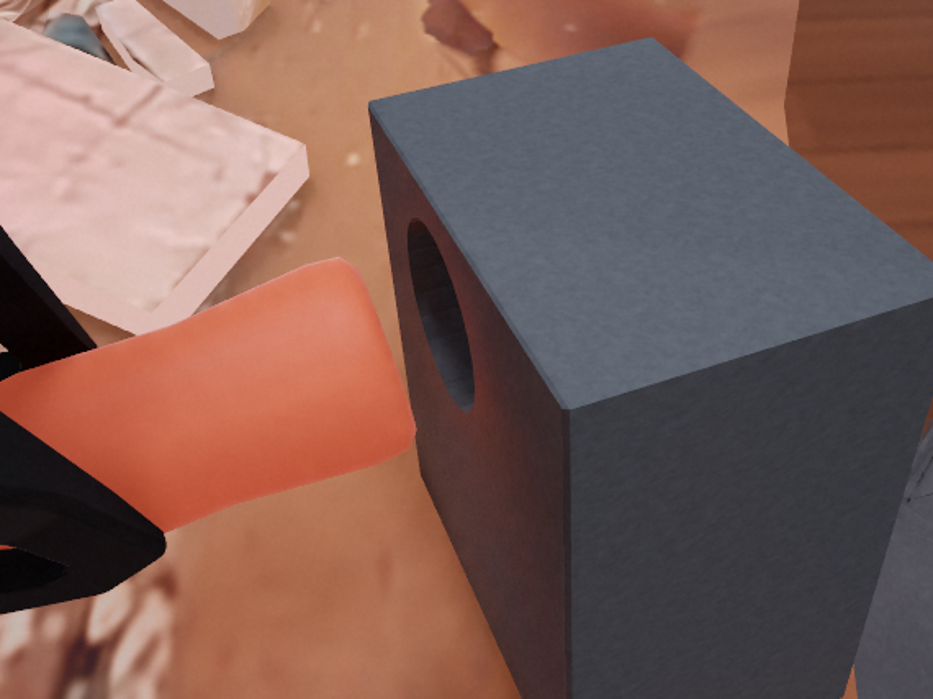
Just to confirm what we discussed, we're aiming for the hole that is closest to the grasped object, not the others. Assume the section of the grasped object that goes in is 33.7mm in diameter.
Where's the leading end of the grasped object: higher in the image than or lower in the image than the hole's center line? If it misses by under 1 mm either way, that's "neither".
lower

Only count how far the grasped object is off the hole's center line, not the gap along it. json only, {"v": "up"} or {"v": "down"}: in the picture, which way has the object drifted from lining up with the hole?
{"v": "down"}

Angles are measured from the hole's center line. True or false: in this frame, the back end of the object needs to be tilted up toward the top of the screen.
True

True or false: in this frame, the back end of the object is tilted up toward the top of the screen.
False

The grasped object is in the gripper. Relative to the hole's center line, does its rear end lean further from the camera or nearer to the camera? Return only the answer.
further

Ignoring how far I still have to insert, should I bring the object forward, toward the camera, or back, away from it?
I should bring it back.

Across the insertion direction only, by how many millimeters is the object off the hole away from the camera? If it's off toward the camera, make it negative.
-10.0 mm

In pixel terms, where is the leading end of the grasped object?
(386, 349)

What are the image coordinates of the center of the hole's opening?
(439, 315)

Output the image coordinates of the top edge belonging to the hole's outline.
(411, 218)

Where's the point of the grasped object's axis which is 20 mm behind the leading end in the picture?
(267, 392)

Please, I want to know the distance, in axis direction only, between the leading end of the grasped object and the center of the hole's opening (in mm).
11.8 mm

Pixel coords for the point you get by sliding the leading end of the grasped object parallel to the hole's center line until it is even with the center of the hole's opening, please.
(455, 329)

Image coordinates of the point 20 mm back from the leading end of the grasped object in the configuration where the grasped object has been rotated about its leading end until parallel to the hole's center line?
(264, 383)
